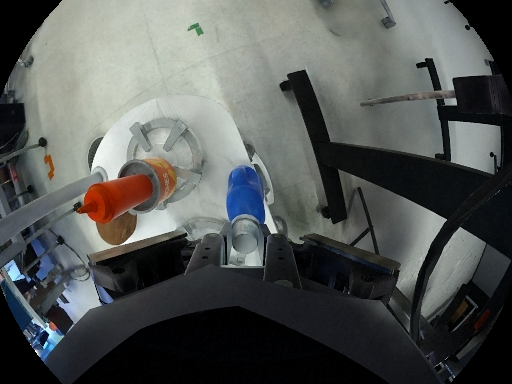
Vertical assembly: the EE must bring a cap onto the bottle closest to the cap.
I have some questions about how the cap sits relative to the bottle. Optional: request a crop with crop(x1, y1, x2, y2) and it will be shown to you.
crop(210, 180, 310, 280)
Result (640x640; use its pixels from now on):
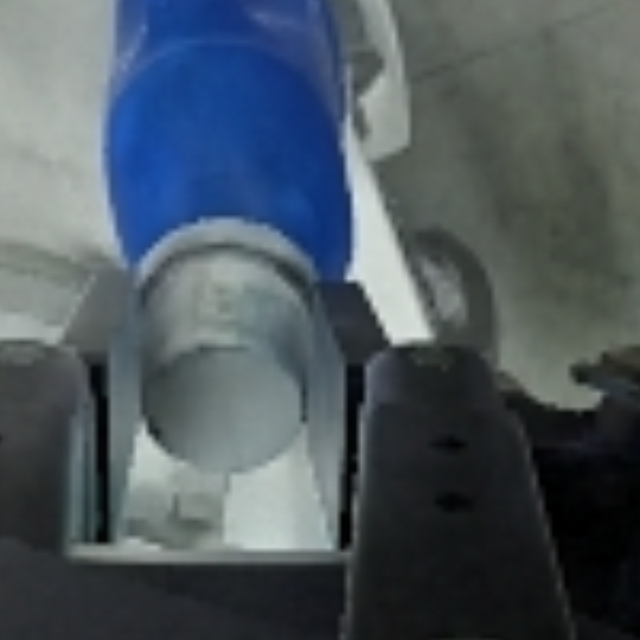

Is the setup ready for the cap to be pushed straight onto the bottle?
Not yet. Swing the cap's rear end 4° to the near side, pivoting on its leading end. Then guide it straight on.
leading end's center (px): [226, 303]
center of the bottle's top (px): [226, 228]
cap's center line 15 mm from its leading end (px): [224, 367]
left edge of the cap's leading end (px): [130, 301]
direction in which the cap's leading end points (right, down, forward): [-0.03, -0.35, 0.93]
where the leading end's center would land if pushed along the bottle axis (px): [226, 229]
